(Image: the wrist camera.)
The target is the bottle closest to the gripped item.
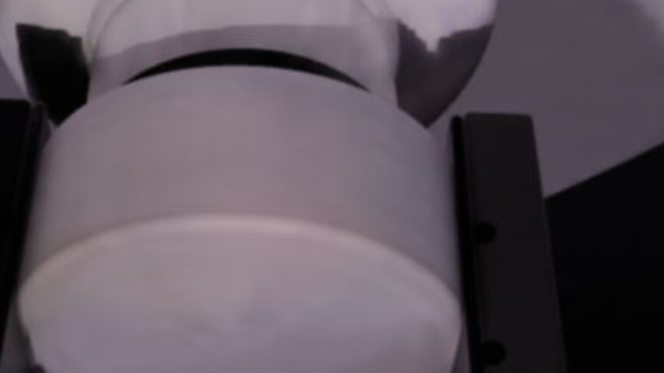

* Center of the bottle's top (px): [242, 169]
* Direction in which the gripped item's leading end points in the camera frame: [0.04, -0.77, 0.64]
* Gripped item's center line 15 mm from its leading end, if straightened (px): [246, 339]
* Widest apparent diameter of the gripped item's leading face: 423 px
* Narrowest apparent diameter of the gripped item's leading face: 248 px
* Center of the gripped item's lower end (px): [246, 205]
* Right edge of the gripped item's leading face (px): [457, 212]
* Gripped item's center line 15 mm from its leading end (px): [239, 349]
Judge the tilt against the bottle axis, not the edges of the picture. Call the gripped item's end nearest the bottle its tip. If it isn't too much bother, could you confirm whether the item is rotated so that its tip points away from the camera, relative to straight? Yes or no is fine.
No
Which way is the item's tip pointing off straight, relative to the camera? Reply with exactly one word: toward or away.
toward
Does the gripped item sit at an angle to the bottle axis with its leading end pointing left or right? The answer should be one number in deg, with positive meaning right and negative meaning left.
2
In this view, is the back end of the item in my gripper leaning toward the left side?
Yes
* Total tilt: 6°
